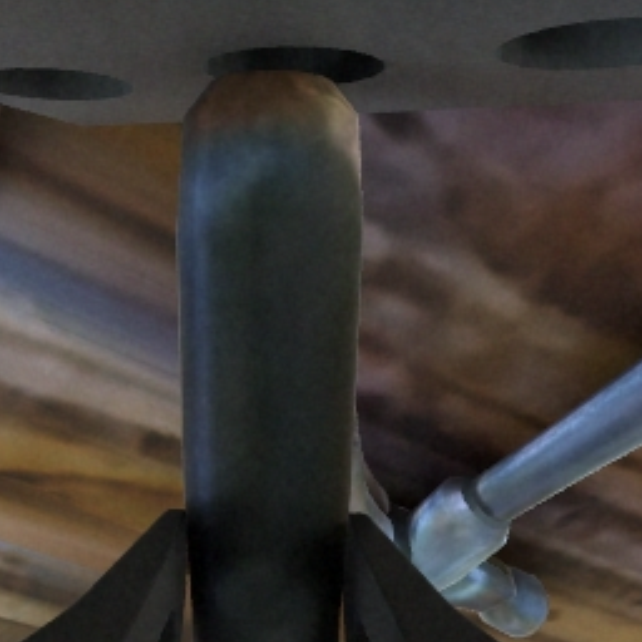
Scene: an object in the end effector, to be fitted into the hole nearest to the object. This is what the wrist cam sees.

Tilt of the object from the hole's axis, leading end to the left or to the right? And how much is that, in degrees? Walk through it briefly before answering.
Leading end at (270, 85)
50 mm back along its center line: (267, 414)
If it were straight, that would be at (266, 412)
The difference has a component of 1.2 px to the right
At about 6.39 px/mm, that's 1.2 / 6.39 = 0.2 mm
Its rear end leans asin(0.2 / 50) = 0° that way
So: 0 degrees

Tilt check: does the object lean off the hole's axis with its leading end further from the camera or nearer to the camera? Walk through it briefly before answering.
If it were straight, the object would be seen about 78° from end-on
It's seen about 76° from end-on
Its rear end leans 78 - 76 = 2° nearer to the camera, so its leading end points further from the camera
So: Further

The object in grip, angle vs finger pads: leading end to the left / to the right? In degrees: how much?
1 degree left
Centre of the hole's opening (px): (292, 68)
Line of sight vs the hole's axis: 76 degrees
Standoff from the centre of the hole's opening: 2.9 mm
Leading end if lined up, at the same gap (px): (292, 88)
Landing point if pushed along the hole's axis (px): (270, 65)
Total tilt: 2 degrees
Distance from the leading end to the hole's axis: 3.7 mm
